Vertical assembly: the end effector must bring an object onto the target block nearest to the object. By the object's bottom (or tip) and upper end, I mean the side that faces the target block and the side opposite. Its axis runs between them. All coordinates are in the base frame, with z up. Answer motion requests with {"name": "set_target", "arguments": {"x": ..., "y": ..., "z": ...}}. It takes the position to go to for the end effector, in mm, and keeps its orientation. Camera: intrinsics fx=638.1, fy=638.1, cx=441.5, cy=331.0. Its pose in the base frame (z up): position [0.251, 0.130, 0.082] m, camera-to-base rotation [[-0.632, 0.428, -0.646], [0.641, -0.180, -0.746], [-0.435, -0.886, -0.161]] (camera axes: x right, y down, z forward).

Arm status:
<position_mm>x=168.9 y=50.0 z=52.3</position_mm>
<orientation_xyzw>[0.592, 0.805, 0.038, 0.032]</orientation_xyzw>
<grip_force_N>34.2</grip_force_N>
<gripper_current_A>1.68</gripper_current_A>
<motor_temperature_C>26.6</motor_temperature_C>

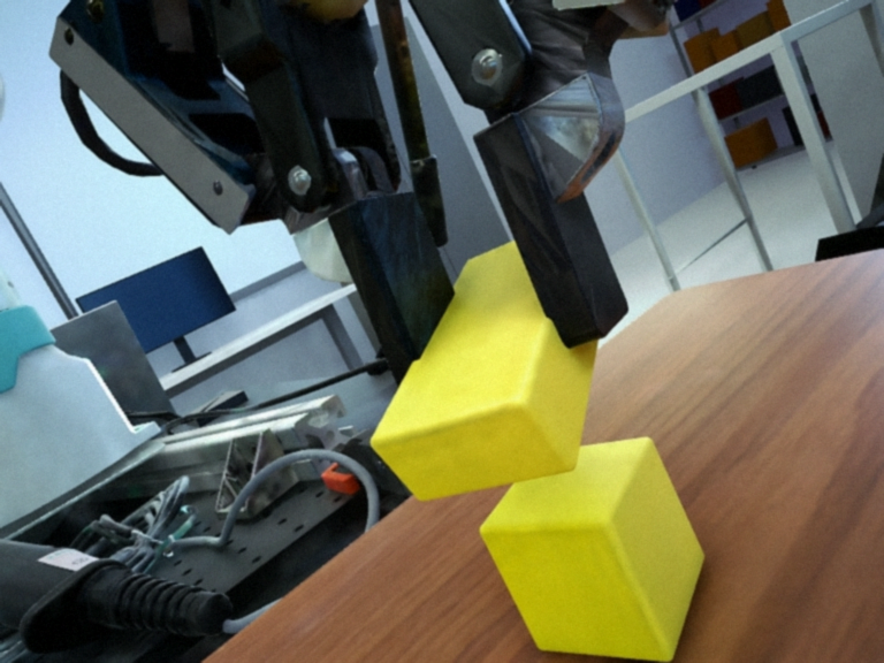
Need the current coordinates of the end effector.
x=168.9 y=50.0 z=52.3
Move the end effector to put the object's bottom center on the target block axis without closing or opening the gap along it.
{"name": "set_target", "arguments": {"x": 169.8, "y": 46.8, "z": 52.3}}
